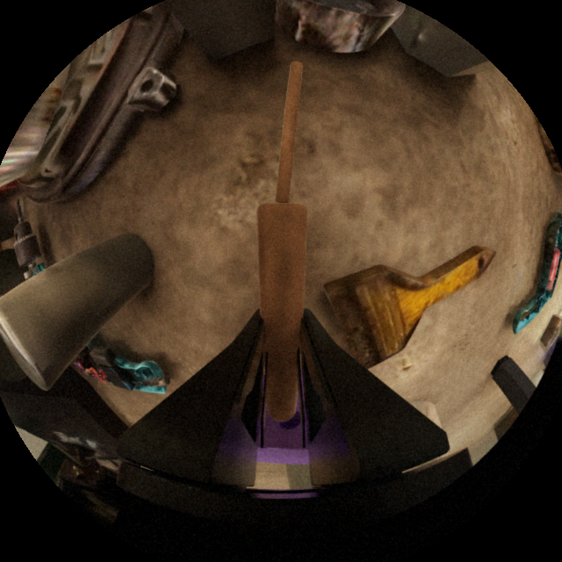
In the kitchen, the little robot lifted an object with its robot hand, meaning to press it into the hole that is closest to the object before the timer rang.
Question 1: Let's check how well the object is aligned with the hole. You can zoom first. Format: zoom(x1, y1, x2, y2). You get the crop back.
zoom(170, 300, 330, 460)
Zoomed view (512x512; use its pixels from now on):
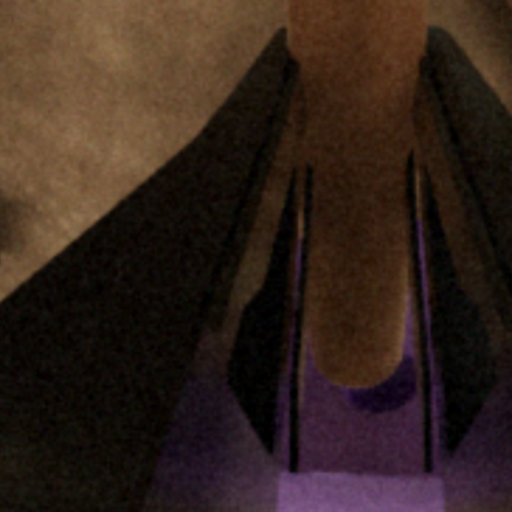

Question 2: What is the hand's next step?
Swing the object's tail end 8 degrees to the left, pivoting on its leading end. Shift the object 4.0 mm to the right and 9.8 mm further from the camera. Then push it straight in.

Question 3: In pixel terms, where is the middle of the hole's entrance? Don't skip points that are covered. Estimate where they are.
(380, 379)

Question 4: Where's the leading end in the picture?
(356, 356)

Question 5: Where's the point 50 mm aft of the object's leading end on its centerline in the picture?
(359, 186)

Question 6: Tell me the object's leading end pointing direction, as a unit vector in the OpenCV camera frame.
[-0.01, 0.93, 0.37]

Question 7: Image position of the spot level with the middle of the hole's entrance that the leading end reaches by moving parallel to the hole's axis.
(371, 415)

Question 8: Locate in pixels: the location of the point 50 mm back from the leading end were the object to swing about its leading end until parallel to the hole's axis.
(316, 198)

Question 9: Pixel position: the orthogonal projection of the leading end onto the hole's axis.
(366, 315)
